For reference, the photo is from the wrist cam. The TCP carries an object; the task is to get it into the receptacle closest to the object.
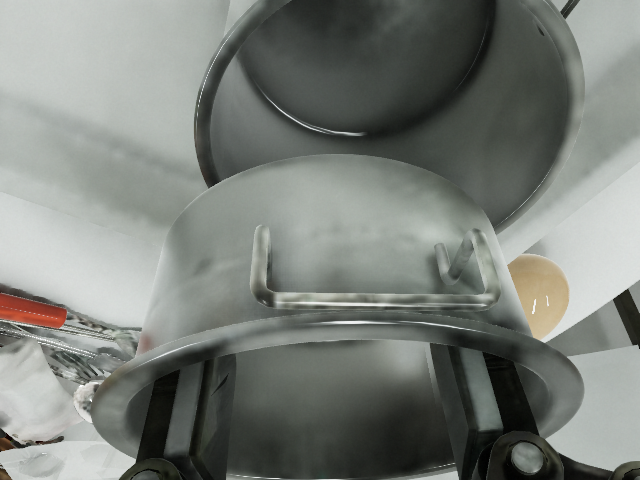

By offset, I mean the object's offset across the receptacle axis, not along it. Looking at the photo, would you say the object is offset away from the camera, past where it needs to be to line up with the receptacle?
Yes

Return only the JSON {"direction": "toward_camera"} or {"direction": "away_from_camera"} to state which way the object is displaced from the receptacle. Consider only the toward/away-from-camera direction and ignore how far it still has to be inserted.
{"direction": "away_from_camera"}

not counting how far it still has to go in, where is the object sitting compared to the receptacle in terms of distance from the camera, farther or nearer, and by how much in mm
farther, 22.5 mm

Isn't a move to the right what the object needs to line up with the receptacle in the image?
Yes

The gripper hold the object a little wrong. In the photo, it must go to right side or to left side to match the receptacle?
Right side

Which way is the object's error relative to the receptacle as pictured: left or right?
Left

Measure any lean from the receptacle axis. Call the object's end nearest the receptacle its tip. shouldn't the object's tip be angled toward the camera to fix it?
no
